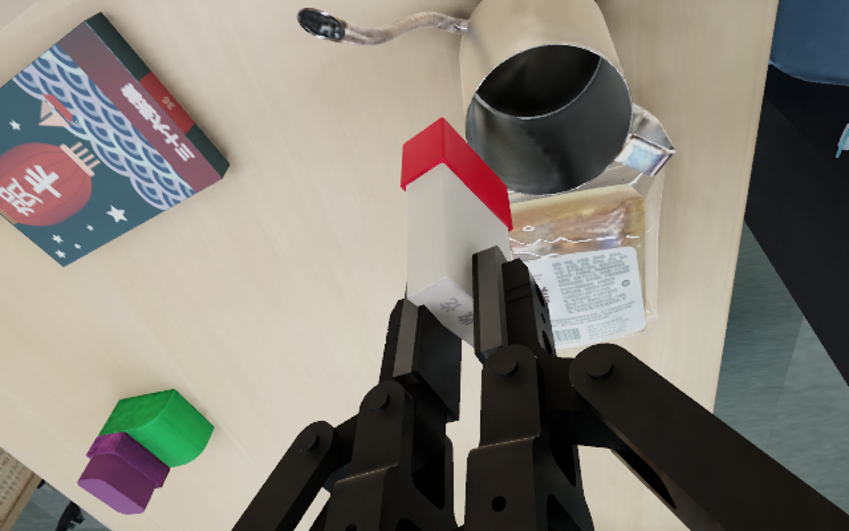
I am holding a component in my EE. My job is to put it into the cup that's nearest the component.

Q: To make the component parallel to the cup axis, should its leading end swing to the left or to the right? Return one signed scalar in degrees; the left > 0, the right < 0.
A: -3
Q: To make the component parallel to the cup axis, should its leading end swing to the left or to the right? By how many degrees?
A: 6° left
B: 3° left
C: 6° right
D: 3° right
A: D
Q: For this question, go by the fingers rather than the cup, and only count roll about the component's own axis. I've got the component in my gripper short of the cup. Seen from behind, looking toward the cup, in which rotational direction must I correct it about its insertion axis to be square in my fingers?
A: Clockwise
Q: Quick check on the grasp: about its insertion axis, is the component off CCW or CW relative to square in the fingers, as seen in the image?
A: CCW
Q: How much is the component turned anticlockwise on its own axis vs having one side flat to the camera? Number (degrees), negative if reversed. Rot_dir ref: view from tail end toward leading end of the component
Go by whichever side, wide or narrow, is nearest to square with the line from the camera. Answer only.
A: 34
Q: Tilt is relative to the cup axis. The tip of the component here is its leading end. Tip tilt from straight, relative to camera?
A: 8° toward the camera.
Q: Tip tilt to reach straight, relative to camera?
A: 8° away from the camera.
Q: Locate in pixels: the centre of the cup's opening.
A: (547, 126)
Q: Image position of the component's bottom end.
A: (456, 166)
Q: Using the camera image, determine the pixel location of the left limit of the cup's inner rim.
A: (467, 135)
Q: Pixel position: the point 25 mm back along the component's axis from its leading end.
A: (459, 215)
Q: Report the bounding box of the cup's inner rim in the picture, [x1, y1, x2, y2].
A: [466, 46, 630, 193]
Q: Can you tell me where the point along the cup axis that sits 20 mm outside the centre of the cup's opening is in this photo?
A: (552, 152)
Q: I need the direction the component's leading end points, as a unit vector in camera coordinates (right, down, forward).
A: [0.00, -0.74, 0.67]
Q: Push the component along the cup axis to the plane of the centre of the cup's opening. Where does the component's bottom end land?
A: (458, 127)
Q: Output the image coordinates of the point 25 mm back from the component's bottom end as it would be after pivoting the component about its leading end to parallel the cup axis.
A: (454, 207)
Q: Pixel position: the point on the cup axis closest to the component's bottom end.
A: (555, 167)
